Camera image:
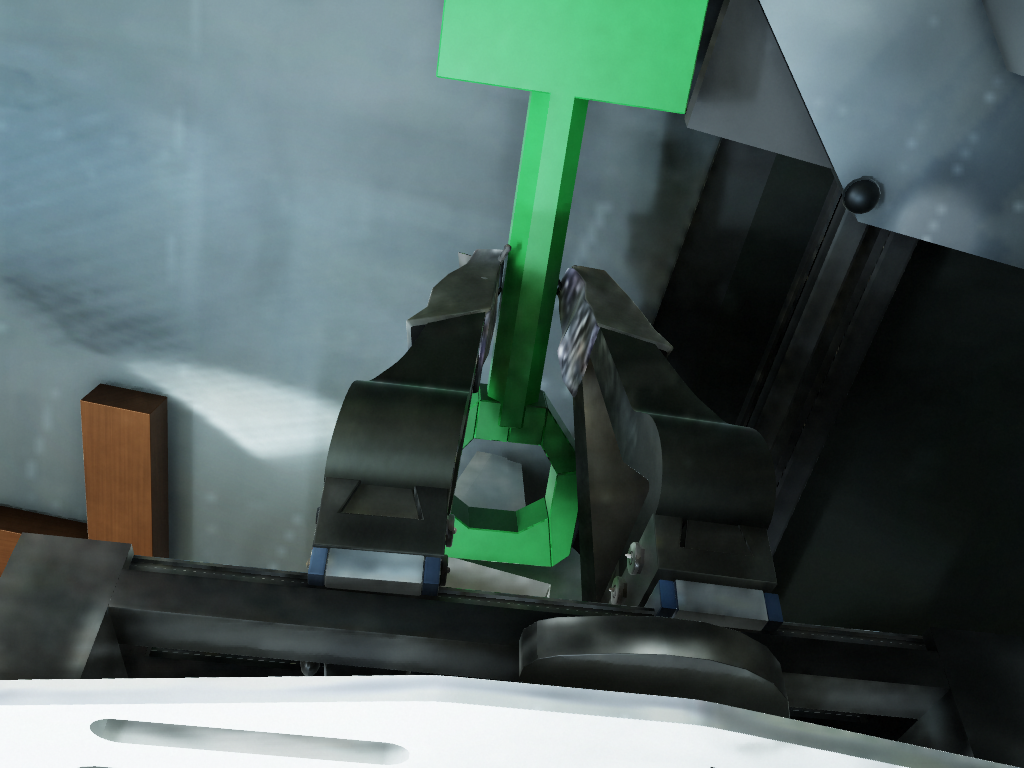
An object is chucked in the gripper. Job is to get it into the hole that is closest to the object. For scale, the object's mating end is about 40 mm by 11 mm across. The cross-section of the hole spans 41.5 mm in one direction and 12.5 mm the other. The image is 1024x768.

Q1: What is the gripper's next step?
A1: Swing the object's rear end 6 deg to the right and 5 deg nearer to the camera, pivoting on its leading end. Twist it 9 deg clockwise, as seen from its rear end. Shift the object 2.7 mm to the left and 7.4 mm nearer to the camera. Then slide it straight in.
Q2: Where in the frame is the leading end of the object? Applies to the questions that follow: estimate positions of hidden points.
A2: [488, 549]
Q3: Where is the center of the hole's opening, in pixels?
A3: [468, 578]
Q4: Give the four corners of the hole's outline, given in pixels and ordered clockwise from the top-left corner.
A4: [394, 541], [550, 584], [546, 616], [382, 571]
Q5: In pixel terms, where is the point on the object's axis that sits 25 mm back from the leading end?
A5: [501, 462]
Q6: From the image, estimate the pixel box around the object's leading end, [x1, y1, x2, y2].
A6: [418, 532, 557, 568]
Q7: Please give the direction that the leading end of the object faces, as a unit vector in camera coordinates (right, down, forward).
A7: [-0.14, 0.92, 0.36]
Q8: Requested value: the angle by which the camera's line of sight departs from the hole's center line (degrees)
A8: 51
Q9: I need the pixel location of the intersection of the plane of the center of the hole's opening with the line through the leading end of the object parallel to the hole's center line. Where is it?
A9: [484, 563]
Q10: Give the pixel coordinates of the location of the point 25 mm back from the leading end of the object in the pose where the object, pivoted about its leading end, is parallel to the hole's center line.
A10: [511, 469]
